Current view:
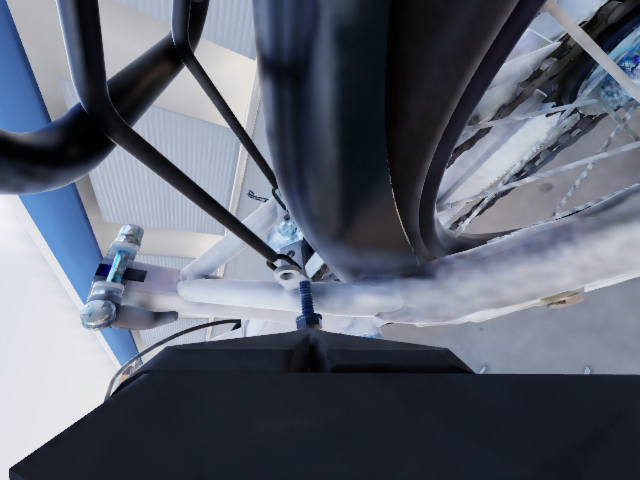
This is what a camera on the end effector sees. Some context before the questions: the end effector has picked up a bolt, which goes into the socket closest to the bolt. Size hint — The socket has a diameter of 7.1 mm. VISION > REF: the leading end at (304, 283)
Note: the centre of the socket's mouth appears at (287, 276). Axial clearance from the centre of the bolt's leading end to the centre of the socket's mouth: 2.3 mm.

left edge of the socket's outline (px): (279, 277)
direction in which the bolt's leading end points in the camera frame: [-0.14, -0.79, 0.60]
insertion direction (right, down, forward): [-0.14, -0.79, 0.59]
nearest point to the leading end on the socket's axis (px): (287, 280)
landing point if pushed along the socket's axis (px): (304, 278)

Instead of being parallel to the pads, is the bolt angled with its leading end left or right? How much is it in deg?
left, 8.0°

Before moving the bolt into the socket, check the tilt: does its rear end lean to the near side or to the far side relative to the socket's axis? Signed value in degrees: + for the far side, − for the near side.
-0.3

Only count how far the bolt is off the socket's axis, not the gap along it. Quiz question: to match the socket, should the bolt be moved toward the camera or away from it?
Toward it
